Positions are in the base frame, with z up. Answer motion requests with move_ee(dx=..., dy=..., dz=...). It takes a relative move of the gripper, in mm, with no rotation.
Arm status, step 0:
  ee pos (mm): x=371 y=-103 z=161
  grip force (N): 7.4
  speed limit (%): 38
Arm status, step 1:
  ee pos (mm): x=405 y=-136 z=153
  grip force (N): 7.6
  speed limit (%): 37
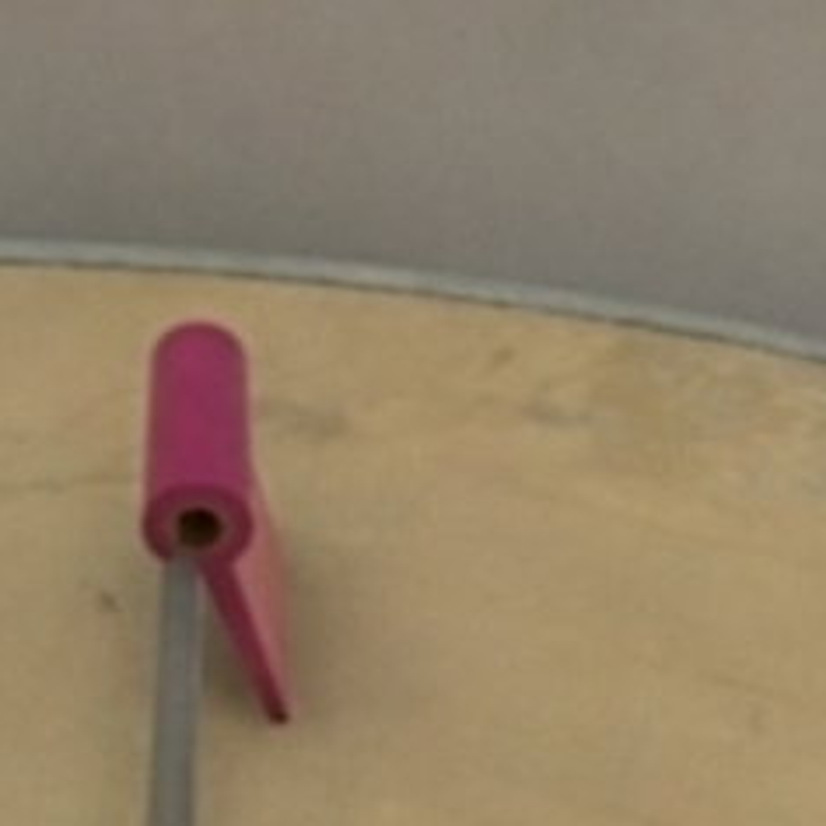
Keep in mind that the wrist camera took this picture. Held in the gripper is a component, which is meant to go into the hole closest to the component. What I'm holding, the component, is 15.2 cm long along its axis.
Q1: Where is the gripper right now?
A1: x=405 y=-136 z=153

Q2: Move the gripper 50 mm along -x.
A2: move_ee(dx=-50, dy=0, dz=0)
